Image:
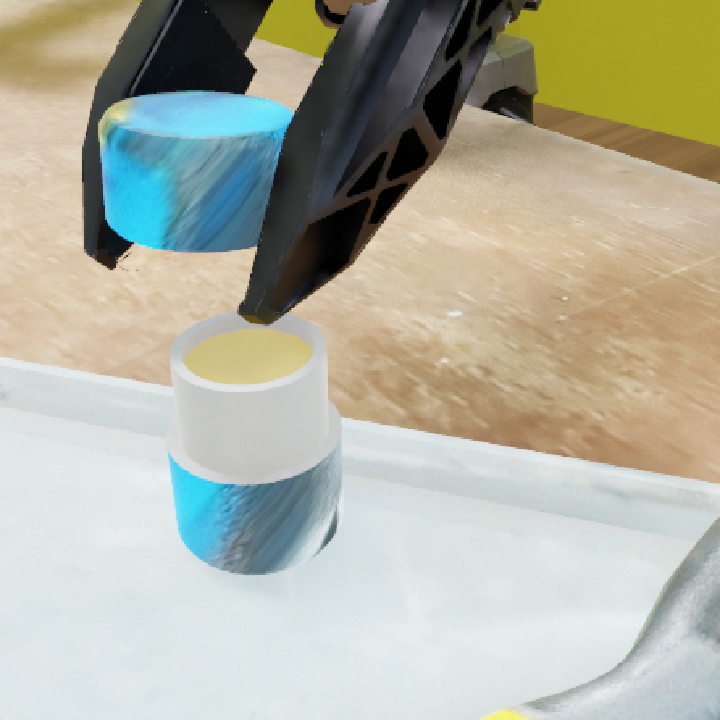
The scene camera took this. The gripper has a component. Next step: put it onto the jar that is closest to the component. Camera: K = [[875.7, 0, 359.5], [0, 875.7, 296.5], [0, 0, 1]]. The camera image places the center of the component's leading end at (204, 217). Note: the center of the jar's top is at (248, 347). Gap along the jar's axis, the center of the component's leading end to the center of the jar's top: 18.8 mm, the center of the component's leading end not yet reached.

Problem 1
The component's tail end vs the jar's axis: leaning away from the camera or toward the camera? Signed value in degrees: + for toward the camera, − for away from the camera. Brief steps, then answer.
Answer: If it were straight, the component would be seen about 68° from end-on
It's seen about 69° from end-on
Its tail end leans 69 - 68 = 1° away from the camera, so its bottom points toward the camera
Answer: -1
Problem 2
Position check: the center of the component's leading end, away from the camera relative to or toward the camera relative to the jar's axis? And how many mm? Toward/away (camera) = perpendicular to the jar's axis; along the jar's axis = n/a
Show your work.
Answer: Bottom at (204, 217), jar at (248, 347)
Gap along the axis ≈ 18.8 mm
Pushed straight on, it lands at (213, 310)
Its miss has a component of 40.2 px away from the camera
Scale that way ≈ 2.76 px/mm
Offset = 40.2 / 2.76 = 14.6 mm
Answer: Away, 14.6 mm
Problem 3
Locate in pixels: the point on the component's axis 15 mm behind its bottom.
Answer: (201, 134)
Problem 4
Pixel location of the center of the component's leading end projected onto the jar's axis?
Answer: (240, 249)
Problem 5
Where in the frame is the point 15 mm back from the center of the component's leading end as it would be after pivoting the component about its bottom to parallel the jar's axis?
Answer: (196, 134)
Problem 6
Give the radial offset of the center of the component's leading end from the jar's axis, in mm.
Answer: 15.6 mm
